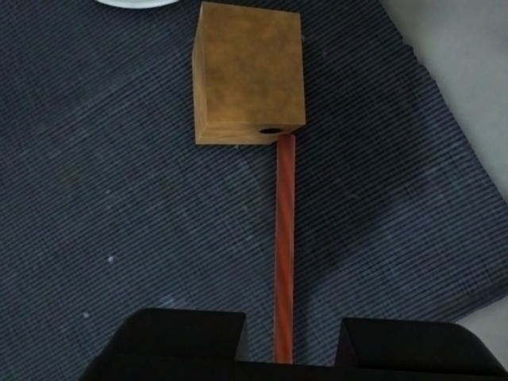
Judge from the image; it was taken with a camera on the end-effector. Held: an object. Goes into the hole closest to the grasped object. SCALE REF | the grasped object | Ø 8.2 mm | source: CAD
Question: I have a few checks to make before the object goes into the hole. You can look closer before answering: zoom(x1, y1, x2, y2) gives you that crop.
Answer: zoom(240, 90, 340, 190)
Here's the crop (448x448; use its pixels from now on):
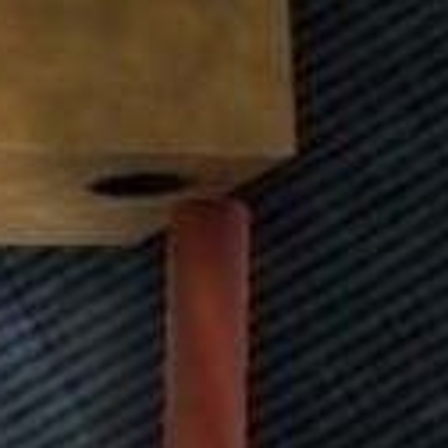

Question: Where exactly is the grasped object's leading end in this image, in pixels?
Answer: [208, 207]

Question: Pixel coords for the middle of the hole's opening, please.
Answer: [141, 185]

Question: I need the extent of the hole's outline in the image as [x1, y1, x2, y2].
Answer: [91, 174, 191, 196]

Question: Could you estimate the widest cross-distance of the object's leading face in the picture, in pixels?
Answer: 78 px

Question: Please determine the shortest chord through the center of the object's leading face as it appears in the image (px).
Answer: 21 px

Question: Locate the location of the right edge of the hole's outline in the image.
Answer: [192, 182]

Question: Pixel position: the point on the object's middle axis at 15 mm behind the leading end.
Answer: [206, 347]

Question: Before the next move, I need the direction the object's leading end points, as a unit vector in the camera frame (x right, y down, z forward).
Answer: [0.03, -0.99, 0.10]

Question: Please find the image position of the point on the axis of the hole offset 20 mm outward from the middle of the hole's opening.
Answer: [151, 374]

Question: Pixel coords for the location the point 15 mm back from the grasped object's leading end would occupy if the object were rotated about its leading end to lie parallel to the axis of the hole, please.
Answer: [215, 349]

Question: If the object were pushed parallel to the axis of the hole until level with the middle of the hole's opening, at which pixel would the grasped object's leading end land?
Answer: [207, 182]

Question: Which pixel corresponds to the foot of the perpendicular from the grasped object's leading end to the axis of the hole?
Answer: [143, 211]

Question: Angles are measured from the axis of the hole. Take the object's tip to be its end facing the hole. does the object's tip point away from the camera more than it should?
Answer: yes

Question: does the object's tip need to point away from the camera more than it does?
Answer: no

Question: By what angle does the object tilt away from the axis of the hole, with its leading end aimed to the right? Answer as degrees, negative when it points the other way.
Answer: 4
